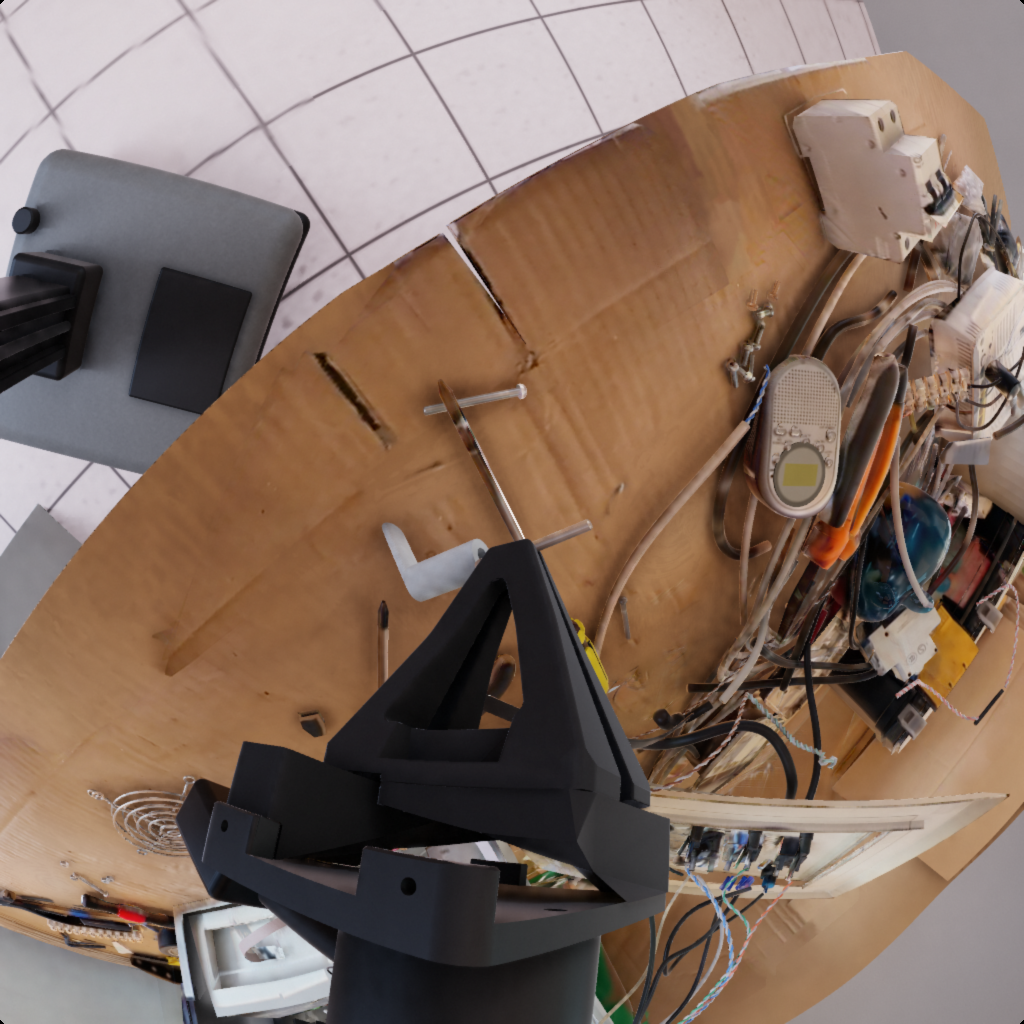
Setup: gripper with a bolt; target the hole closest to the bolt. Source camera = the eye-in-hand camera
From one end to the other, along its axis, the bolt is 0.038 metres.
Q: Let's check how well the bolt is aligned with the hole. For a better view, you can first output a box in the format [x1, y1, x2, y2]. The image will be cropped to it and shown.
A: [430, 490, 560, 620]
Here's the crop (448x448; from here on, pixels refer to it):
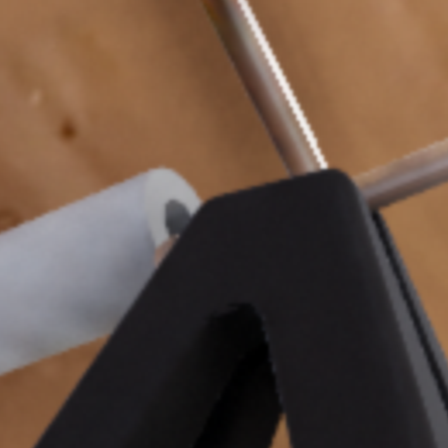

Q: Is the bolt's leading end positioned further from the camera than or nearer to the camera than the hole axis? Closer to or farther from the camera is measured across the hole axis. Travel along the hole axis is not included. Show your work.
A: Leading end at (162, 275), hole at (183, 231)
Gap along the axis ≈ 0.3 mm
Pushed straight in, it lands at (160, 276)
Its miss has a component of 37.7 px nearer to the camera
Scale that way ≈ 4.9 px/mm
Offset = 37.7 / 4.9 = 7.7 mm
Answer: nearer

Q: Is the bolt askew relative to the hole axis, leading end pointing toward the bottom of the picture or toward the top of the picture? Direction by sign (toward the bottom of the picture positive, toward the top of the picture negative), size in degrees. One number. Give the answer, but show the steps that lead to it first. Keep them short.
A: Leading end at (162, 275)
20 mm back along its center line: (362, 193)
If it were straight, that would be at (359, 197)
The difference has a component of 2.8 px toward the top of the picture
At about 11.77 px/mm, that's 2.8 / 11.77 = 0.2 mm
Its back end leans asin(0.2 / 20) = 1° that way, so its leading end points toward the bottom of the picture
Answer: +1
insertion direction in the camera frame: [-0.86, 0.37, 0.36]
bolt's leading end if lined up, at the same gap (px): (185, 230)
